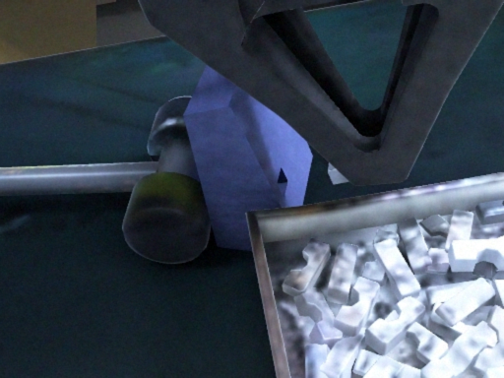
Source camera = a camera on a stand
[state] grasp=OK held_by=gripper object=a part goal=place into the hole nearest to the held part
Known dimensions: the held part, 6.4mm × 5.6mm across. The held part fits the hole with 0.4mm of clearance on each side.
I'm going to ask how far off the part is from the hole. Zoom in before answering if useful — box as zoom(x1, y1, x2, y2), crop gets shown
zoom(230, 140, 340, 250)
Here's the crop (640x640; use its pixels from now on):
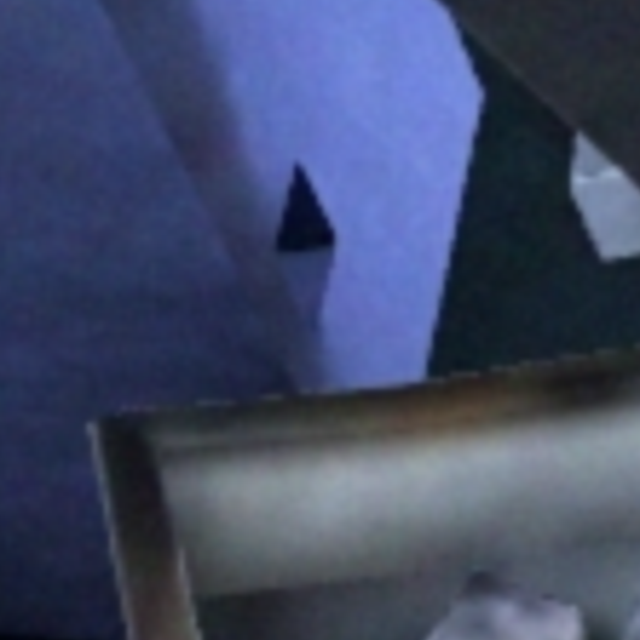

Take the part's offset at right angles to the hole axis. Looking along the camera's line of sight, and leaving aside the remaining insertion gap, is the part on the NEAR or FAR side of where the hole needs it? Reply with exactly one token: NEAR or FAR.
NEAR

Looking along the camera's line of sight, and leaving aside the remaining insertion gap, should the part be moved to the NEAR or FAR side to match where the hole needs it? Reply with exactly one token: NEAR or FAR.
FAR

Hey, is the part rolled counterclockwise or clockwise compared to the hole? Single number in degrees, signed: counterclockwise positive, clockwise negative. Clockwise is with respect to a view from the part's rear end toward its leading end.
0

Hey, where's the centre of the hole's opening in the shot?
[305, 247]

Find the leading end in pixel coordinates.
[591, 178]

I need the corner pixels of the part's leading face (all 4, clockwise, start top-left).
[577, 92], [615, 173], [606, 265], [567, 184]

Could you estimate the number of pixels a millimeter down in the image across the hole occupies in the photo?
19.3

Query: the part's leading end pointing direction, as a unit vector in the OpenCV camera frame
[-0.90, 0.17, 0.41]

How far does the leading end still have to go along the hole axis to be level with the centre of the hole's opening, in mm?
17.1 mm

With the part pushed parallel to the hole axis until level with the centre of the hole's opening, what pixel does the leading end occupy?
[260, 220]
